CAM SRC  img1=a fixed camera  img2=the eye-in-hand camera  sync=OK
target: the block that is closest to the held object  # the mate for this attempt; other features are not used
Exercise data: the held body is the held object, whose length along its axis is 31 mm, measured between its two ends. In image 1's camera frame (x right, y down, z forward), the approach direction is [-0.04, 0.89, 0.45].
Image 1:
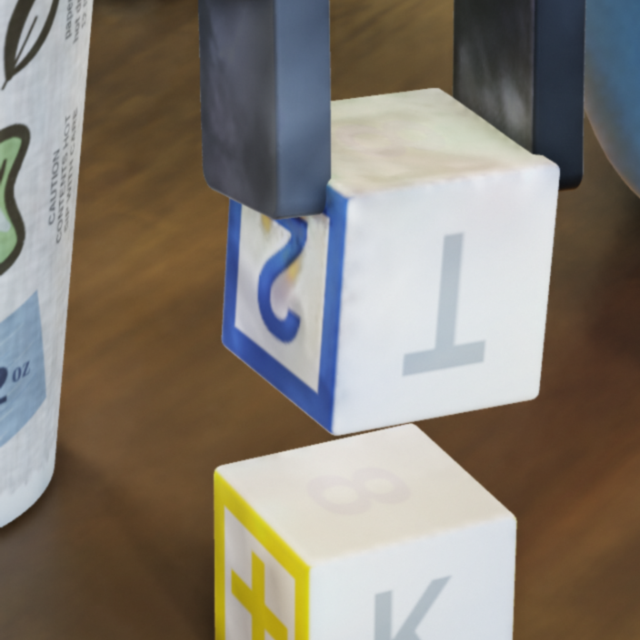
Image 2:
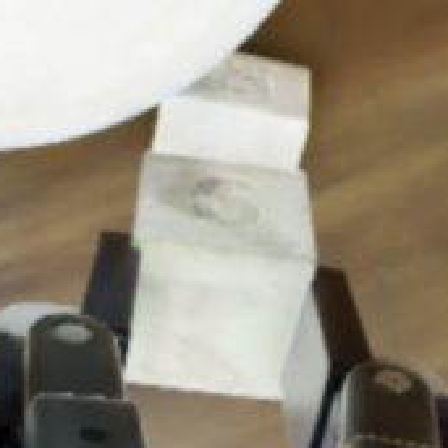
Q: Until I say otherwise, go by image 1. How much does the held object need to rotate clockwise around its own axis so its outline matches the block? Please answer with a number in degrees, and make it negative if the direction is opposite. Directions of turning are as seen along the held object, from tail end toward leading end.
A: +3
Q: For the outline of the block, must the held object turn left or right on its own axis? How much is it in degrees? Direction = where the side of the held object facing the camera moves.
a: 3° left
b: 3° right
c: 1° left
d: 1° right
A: a
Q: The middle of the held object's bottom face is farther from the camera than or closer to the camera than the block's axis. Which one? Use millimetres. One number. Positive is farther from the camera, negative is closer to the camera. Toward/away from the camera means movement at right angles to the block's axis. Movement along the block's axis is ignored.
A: -2.1
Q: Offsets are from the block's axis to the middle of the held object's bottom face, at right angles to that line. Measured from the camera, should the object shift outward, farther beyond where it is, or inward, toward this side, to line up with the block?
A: Outward
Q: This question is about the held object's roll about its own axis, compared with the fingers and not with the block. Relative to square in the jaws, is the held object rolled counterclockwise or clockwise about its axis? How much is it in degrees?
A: Counterclockwise, 3°
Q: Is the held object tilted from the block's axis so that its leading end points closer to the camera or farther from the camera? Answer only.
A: Closer
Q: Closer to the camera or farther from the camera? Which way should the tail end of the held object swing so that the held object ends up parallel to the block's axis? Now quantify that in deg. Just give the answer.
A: Closer, 3°
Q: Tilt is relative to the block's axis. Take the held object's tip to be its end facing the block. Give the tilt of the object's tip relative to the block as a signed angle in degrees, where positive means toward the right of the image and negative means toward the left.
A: -3°
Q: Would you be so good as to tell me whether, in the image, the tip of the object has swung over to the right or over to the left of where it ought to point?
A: It has swung 3° over to the left.
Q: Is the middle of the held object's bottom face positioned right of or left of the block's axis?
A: Right
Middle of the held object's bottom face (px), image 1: [378, 373]
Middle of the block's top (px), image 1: [364, 489]
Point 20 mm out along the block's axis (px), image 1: [365, 349]
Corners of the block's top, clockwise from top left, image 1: [209, 464], [414, 418], [521, 515], [309, 566]
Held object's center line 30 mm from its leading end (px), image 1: [395, 148]
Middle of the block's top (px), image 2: [221, 171]
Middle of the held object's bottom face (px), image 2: [214, 228]
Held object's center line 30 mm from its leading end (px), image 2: [211, 321]
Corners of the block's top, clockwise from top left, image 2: [162, 90], [311, 122], [277, 247], [137, 217]
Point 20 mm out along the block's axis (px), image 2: [212, 222]
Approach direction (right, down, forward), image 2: [0.09, -0.43, 0.90]
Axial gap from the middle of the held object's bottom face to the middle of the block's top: 17.7 mm
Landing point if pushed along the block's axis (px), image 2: [222, 183]
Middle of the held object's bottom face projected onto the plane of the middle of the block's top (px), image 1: [377, 497]
